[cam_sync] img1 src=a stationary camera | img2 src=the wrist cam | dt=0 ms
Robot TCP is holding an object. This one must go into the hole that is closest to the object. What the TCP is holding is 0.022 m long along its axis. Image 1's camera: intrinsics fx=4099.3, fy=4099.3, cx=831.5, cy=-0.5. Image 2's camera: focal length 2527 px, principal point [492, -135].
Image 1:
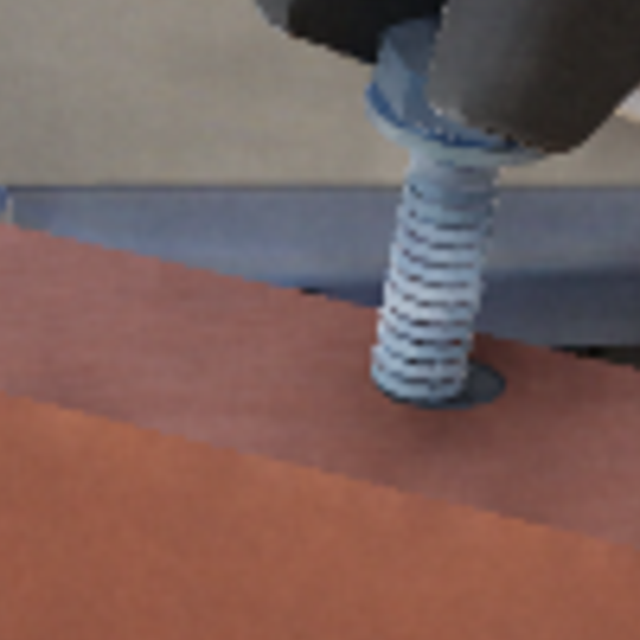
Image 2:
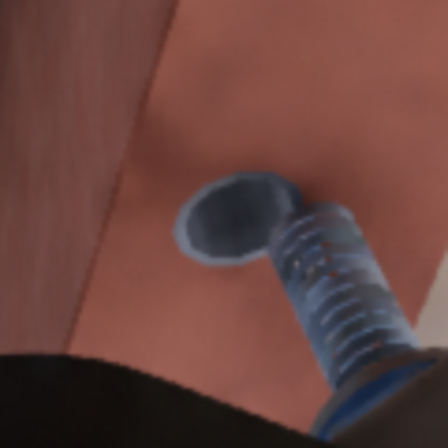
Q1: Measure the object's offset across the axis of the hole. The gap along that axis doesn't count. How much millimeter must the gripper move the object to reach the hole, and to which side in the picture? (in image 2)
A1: 3.8 mm to the left

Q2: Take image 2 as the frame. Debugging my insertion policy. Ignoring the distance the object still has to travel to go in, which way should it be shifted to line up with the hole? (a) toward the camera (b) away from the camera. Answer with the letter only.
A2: a

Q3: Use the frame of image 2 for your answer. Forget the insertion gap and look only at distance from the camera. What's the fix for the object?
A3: Move it toward the camera.

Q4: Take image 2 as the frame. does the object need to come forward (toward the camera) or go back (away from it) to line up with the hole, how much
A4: forward, 1.6 mm

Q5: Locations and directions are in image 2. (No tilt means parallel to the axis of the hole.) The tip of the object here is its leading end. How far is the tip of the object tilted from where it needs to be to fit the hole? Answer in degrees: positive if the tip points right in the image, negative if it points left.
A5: -4°

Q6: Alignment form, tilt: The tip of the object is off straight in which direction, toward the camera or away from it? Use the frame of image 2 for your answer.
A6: The tip is off straight by 6° away from the camera.

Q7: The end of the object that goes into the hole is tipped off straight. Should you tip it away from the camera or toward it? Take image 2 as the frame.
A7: toward

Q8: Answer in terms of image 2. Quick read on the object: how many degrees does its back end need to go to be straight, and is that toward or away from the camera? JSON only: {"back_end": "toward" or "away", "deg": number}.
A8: {"back_end": "away", "deg": 6}
